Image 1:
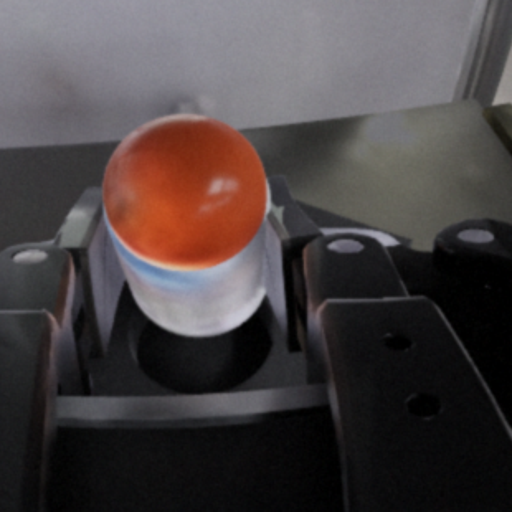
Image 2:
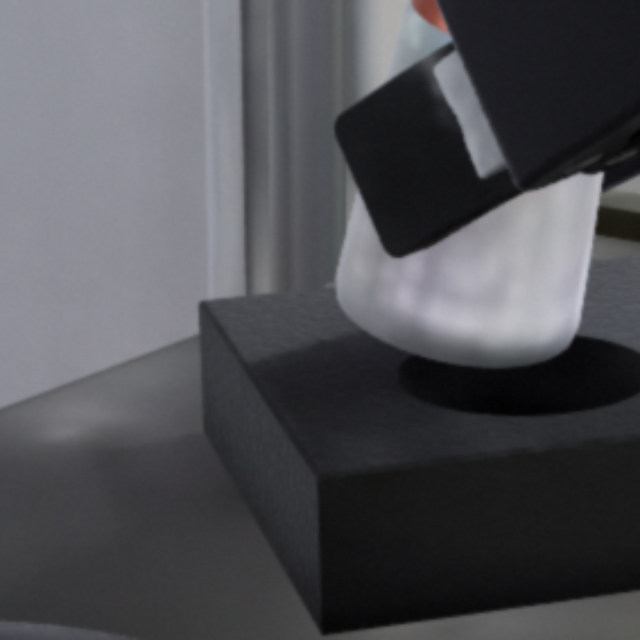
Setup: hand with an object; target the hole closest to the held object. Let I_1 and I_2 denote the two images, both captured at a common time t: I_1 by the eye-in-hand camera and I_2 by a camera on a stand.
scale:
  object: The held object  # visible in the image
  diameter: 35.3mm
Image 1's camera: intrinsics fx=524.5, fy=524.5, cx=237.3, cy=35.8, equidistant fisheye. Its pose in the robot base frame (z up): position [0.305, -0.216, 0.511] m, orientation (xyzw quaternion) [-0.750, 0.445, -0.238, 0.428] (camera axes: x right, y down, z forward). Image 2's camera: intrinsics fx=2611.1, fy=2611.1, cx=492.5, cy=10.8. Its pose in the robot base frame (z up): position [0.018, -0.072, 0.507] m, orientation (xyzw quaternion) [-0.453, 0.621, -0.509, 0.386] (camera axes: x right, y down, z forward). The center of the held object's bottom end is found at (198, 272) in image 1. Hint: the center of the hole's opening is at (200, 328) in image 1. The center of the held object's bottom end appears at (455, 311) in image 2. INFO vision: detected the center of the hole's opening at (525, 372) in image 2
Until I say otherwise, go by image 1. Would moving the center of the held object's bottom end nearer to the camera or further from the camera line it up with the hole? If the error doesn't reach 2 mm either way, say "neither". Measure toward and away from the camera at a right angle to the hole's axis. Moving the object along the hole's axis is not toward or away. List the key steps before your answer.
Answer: Image 1: lower end at (198, 272), hole at (200, 328)
Image 2: lower end at (455, 311), hole at (525, 372)
Let g be the gap along the axis, d the offset away from image 1's camera, and s the offset to the right in image 1
s ≈ 1.9 mm
In image 1 it looks 14.5 mm out along the axis: 0.46 g + 0.89 d - 0.01 s = 14.5
In image 2 it looks 8.8 mm out along the axis: 0.95 g + 0.17 d + 0.27 s = 8.8
Solving: g = 6.4 mm, d = 13.0 mm
Answer: nearer

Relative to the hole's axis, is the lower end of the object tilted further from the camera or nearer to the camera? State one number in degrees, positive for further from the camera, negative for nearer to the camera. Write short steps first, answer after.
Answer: Lower end at (198, 272)
50 mm back along its center line: (183, 182)
If it were straight, that would be at (179, 127)
The difference has a component of 48.4 px nearer to the camera
At about 3.82 px/mm, that's 48.4 / 3.82 = 12.7 mm
Its back end leans asin(12.7 / 50) = 15° that way, so its lower end points further from the camera
Answer: 15
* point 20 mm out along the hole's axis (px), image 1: (193, 289)
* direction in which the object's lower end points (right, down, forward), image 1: [-0.01, 0.69, 0.72]
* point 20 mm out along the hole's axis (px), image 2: (523, 234)
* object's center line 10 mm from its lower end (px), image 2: (468, 248)
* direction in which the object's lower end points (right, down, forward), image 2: [-0.19, 0.93, 0.33]
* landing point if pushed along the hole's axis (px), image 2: (456, 354)
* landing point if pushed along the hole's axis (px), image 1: (200, 285)

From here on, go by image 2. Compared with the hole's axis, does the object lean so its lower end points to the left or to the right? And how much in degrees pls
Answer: left, 12°

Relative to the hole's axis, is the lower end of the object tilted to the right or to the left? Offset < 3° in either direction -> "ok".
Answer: left
